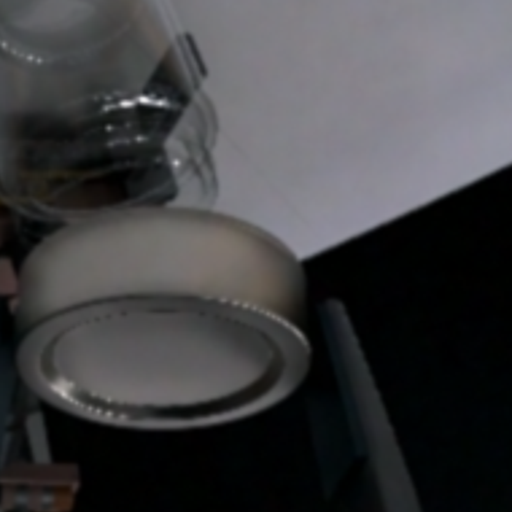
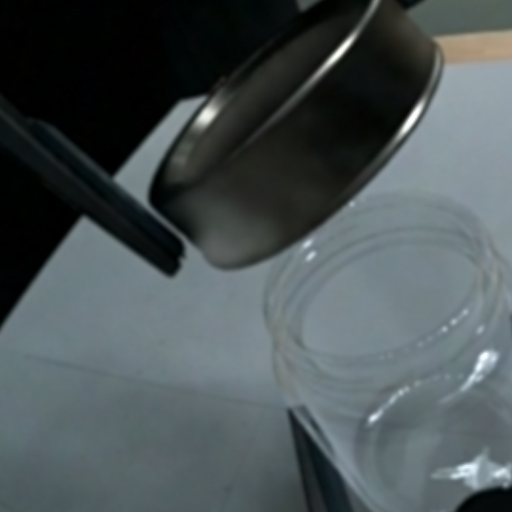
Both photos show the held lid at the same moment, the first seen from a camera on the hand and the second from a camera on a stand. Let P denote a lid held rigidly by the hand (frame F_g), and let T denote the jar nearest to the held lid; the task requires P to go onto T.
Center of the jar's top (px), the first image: (120, 219)
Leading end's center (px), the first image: (161, 304)
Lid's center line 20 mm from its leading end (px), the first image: (162, 375)
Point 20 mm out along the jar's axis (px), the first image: (137, 281)
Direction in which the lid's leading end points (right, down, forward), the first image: [-0.02, -0.78, 0.63]
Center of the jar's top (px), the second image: (372, 265)
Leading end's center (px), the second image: (313, 143)
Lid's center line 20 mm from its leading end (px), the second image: (254, 84)
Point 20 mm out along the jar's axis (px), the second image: (348, 206)
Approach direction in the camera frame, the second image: [0.27, 0.66, 0.70]
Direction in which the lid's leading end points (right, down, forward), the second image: [0.61, 0.56, 0.56]
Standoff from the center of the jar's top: 32 mm
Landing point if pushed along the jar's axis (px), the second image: (353, 240)
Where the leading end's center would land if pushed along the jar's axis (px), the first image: (131, 197)
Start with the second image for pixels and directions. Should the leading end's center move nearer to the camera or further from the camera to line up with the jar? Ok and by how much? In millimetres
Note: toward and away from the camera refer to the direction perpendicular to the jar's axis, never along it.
Nearer, 12 mm
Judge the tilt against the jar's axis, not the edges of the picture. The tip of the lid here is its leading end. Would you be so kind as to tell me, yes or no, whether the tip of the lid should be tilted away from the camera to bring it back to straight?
Yes
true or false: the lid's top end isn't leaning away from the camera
false
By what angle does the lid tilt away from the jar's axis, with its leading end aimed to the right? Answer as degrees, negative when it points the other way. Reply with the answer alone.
21
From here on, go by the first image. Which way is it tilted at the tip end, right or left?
right
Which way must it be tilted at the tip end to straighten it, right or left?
left
